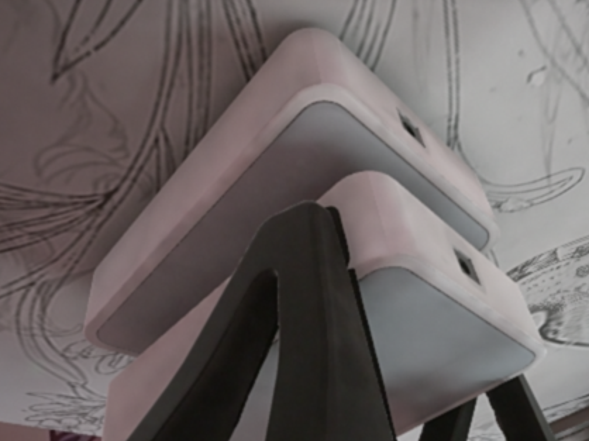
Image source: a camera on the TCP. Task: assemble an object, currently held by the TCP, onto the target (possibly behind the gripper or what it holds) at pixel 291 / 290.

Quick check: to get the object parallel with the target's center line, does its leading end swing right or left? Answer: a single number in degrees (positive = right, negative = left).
1
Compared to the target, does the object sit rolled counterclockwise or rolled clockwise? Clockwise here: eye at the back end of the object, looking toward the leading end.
Clockwise
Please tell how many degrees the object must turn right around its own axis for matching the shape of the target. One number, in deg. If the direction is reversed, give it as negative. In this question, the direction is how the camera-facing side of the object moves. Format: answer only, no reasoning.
-2
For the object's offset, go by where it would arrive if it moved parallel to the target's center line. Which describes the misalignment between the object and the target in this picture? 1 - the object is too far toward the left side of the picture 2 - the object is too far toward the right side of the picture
2
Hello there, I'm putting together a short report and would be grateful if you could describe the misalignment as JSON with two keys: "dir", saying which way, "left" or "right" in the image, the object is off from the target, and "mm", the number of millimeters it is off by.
{"dir": "right", "mm": 4.6}
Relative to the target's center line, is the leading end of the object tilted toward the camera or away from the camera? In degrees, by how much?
0°
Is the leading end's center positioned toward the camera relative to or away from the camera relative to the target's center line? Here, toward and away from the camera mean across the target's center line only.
Away
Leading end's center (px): (314, 337)
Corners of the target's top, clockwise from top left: (321, 63), (513, 237), (277, 396), (70, 342)
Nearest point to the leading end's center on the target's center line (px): (294, 318)
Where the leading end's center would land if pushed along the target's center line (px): (311, 310)
